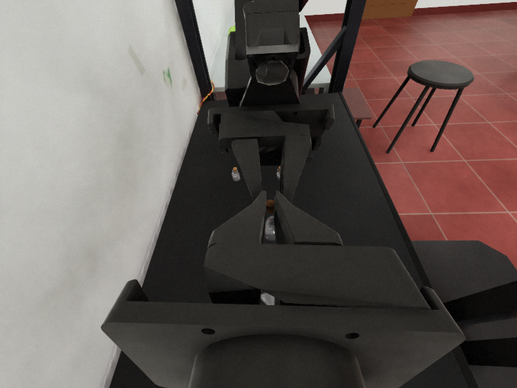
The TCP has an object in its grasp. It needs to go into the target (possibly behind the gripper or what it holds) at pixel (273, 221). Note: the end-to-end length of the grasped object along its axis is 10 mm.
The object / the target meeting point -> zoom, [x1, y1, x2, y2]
[220, 180, 320, 280]
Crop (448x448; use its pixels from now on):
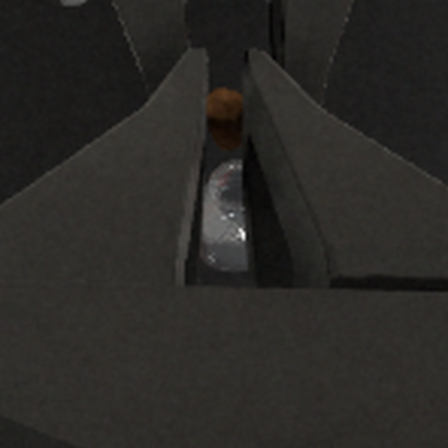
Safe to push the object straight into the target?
No. Tilt the object's upper end 8° right and 6° towards the camera, pivoting on its lower end. Shift the object 1 mm right and 5 mm towards the camera. Then guide it straight in.
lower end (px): (230, 140)
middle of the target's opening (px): (238, 184)
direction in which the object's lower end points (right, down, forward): [0.18, 0.69, 0.70]
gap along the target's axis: 6 mm
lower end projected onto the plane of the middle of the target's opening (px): (230, 158)
